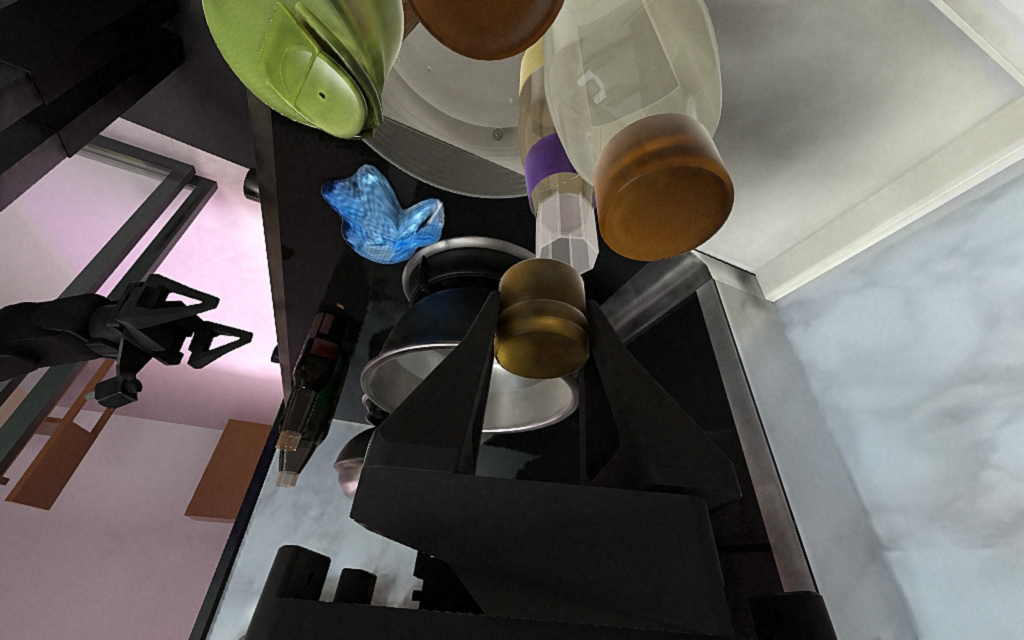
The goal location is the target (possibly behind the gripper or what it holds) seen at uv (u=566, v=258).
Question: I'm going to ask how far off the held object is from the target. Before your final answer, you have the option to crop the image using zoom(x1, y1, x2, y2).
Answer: zoom(440, 210, 660, 430)
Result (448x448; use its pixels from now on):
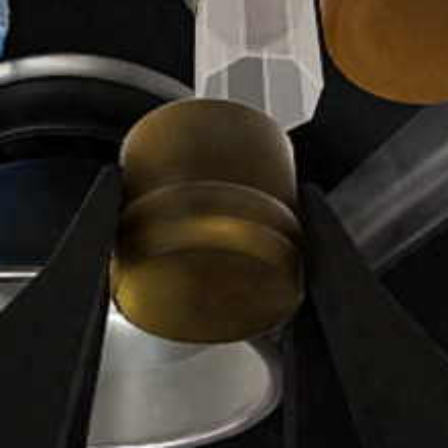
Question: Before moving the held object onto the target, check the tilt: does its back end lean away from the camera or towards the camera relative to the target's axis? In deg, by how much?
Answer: 3.2 deg towards
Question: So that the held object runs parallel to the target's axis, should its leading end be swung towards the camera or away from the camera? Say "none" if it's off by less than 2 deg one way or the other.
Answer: Towards
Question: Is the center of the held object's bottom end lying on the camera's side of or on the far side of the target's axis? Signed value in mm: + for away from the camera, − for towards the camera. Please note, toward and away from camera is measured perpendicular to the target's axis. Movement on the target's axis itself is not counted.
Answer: -6.9
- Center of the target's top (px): (257, 98)
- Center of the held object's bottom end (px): (206, 158)
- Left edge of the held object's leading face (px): (121, 162)
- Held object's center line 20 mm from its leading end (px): (205, 239)
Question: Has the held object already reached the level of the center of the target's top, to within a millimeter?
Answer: No
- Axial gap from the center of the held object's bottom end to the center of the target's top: 22.2 mm
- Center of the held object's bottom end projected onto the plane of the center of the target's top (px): (205, 78)
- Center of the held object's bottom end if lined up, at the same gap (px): (262, 177)
